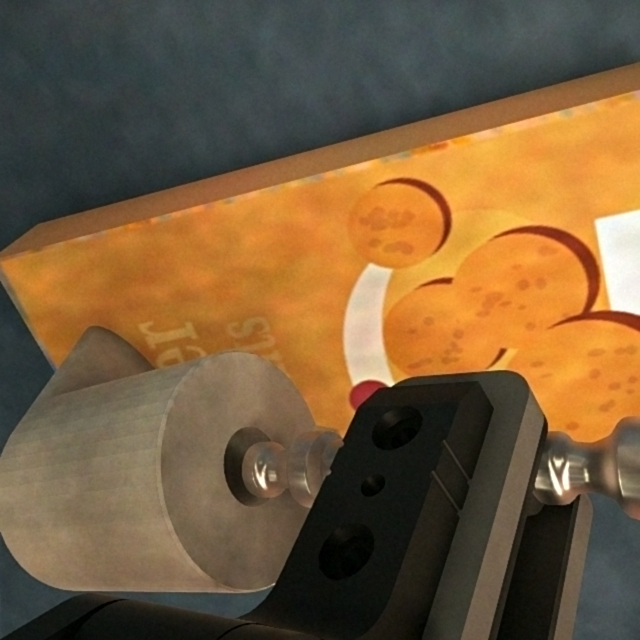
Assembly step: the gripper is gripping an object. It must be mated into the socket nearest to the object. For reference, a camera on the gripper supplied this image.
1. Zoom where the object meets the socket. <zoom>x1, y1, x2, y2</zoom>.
<zoom>190, 380, 370, 560</zoom>
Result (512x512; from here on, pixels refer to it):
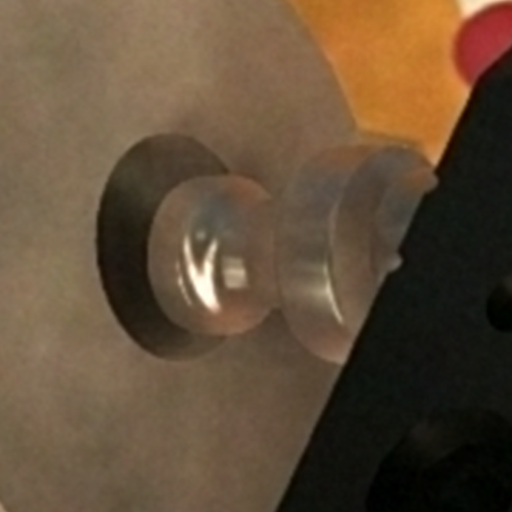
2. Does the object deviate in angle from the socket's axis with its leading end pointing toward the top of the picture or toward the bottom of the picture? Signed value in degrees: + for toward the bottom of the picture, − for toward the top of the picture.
-5
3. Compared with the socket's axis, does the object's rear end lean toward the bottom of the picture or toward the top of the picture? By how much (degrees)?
5° down
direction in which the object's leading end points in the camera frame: [-0.78, 0.13, 0.61]
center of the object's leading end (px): (186, 254)
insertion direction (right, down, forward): [-0.78, 0.21, 0.59]
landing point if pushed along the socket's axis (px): (179, 255)
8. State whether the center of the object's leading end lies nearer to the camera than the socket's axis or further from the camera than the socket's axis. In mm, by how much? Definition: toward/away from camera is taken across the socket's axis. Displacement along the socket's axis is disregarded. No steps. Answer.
0.1 mm further
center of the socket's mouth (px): (177, 245)
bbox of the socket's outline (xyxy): [96, 132, 252, 360]
